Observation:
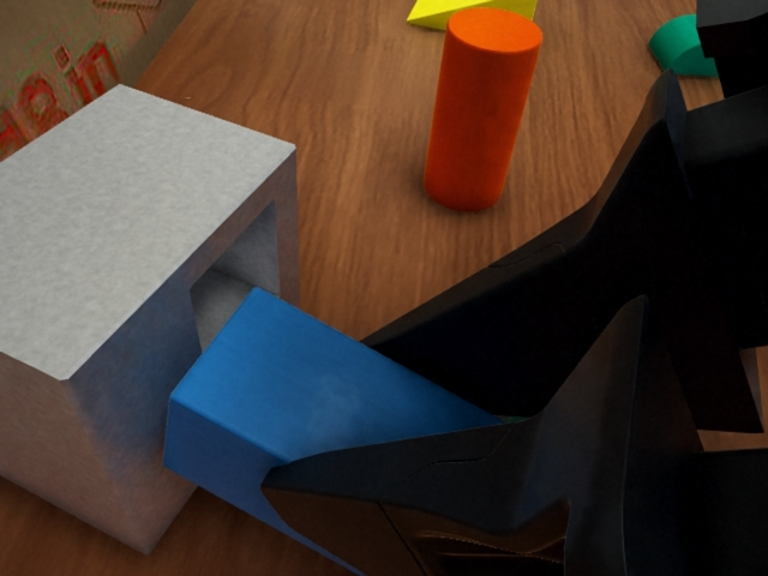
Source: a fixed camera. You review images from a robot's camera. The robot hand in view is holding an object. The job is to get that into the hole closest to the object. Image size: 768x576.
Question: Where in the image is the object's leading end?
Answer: (207, 376)

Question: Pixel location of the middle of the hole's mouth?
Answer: (241, 293)

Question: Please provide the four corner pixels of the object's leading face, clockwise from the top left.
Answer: (254, 283), (235, 361), (160, 465), (167, 395)

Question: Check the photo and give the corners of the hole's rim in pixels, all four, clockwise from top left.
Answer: (274, 197), (280, 296), (209, 386), (188, 289)

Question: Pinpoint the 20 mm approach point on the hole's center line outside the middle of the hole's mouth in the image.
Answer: (325, 328)

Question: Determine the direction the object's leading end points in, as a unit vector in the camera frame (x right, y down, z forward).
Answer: [-0.88, -0.48, 0.03]

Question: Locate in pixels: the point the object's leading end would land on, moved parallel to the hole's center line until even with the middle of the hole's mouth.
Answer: (185, 366)

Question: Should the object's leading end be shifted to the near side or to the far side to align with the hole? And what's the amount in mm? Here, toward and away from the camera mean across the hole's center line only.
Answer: 9.0 mm to the far side

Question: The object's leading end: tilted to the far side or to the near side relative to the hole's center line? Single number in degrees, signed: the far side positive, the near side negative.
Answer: -13

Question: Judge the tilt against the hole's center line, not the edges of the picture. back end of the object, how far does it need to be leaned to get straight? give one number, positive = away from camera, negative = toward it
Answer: -13°

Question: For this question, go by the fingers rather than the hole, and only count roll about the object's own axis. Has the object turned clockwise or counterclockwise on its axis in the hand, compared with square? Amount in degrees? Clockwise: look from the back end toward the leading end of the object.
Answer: 8° counterclockwise

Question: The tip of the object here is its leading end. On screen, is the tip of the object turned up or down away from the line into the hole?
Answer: up

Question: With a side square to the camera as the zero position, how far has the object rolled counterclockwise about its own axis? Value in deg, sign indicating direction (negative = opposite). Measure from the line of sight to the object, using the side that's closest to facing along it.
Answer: -27
